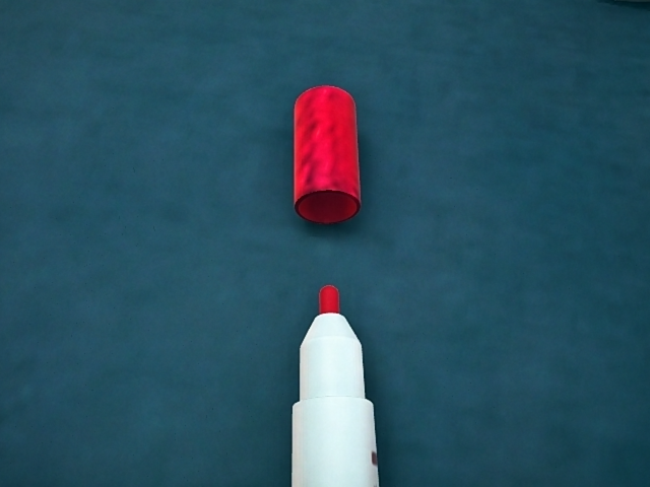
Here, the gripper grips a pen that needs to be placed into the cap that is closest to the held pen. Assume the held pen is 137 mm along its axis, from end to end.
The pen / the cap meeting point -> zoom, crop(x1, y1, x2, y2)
crop(150, 87, 550, 487)
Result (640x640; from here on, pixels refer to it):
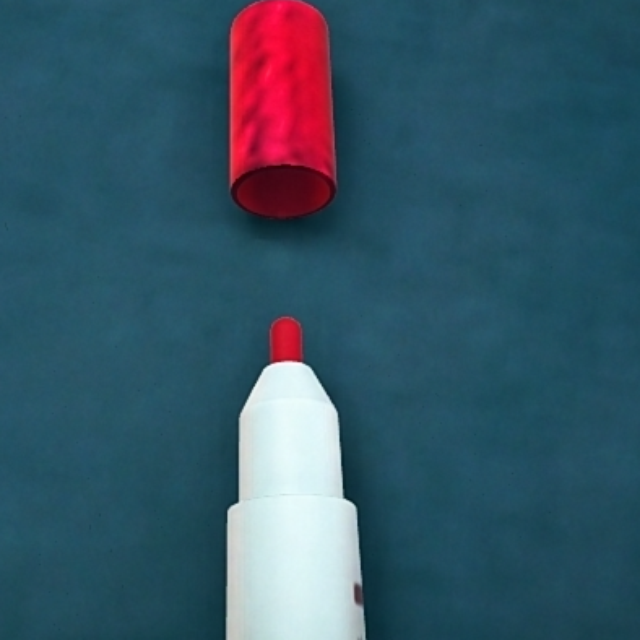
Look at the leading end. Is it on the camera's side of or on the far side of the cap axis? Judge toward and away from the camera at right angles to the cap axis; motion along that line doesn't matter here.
Camera's side
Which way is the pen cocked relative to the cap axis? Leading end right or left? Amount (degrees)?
0°
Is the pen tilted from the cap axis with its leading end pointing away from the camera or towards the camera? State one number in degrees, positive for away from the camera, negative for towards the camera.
5
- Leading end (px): [285, 320]
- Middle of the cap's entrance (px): [283, 194]
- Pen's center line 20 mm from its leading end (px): [290, 474]
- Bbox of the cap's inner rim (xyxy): [237, 168, 330, 216]
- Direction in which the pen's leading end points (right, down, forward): [-0.03, -0.85, 0.53]
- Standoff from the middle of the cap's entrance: 21.5 mm
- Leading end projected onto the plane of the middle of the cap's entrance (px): [281, 179]
